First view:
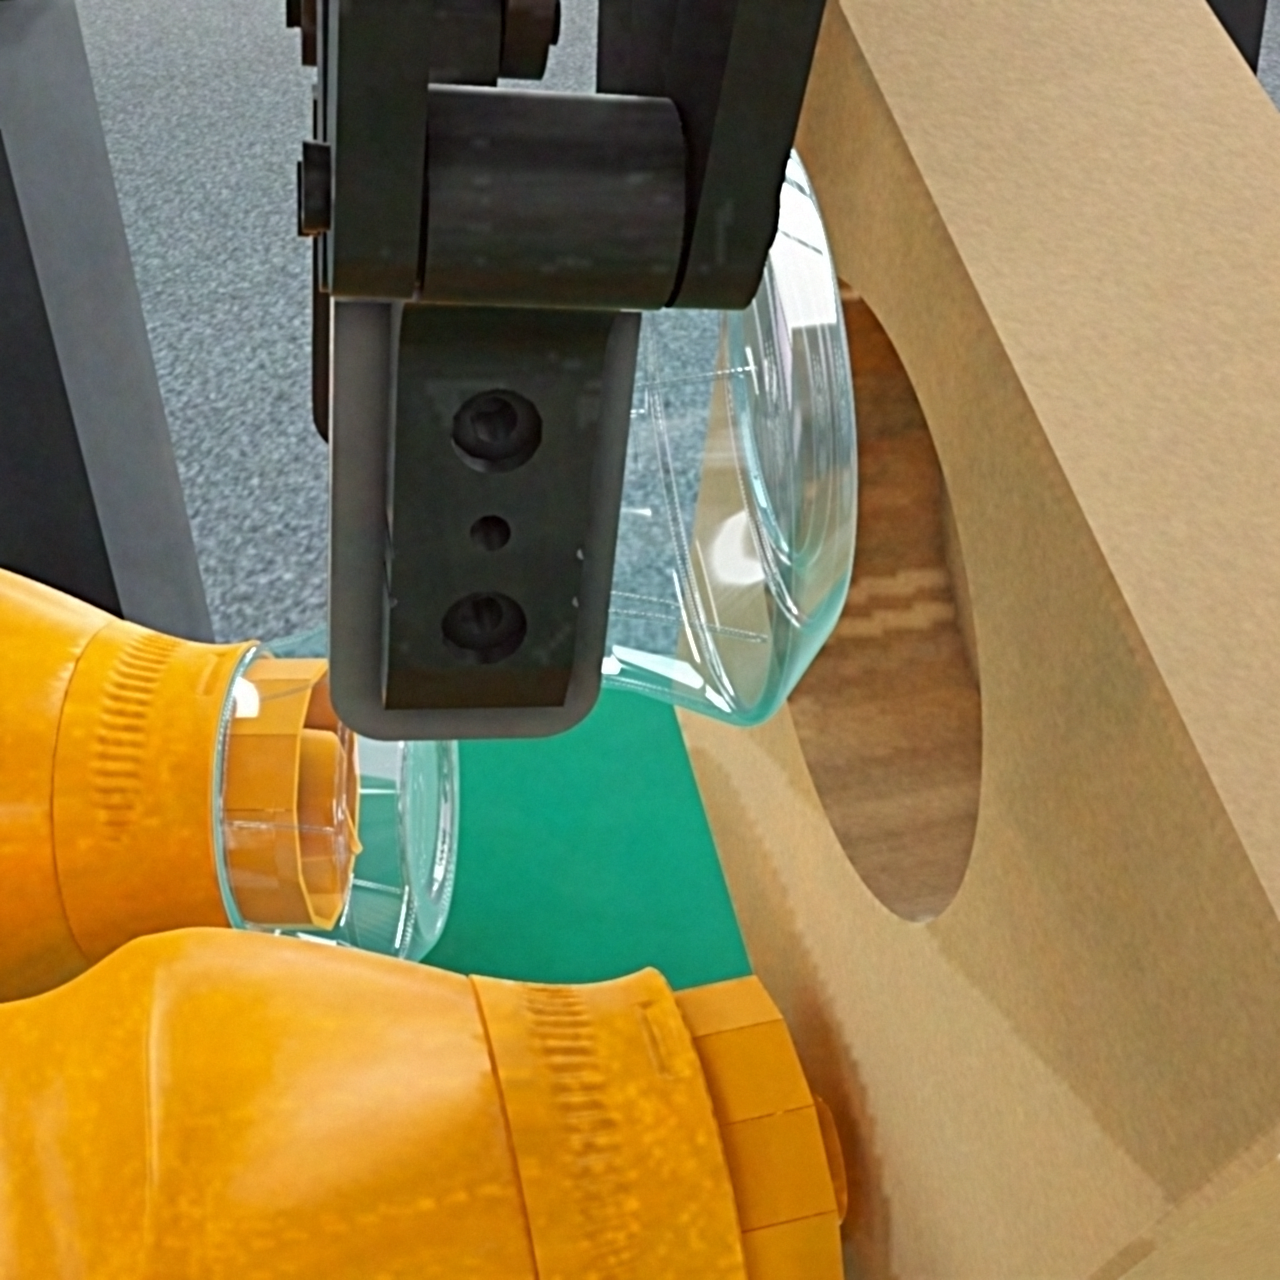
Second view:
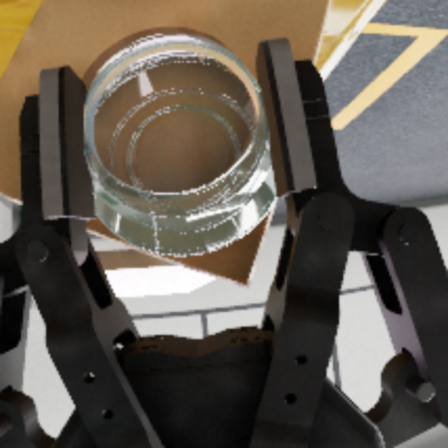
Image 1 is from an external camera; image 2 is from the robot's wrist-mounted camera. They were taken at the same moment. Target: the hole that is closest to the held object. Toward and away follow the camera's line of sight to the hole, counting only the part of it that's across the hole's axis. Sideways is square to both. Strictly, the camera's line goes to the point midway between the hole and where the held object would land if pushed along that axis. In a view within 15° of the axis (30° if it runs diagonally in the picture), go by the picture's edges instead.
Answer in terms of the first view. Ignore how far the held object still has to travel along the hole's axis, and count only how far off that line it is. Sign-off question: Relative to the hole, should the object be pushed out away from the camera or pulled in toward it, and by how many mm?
Out away from the camera, 4 mm

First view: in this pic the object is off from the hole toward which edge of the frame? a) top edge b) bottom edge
a

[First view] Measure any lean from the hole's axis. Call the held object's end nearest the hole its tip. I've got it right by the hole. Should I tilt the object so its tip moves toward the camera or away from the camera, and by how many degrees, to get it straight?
Tip away from the camera, 3.3°

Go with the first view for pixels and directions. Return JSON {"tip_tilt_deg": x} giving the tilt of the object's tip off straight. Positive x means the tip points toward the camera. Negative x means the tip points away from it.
{"tip_tilt_deg": 3.3}

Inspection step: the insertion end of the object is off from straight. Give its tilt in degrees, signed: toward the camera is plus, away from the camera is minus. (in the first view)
3.3°
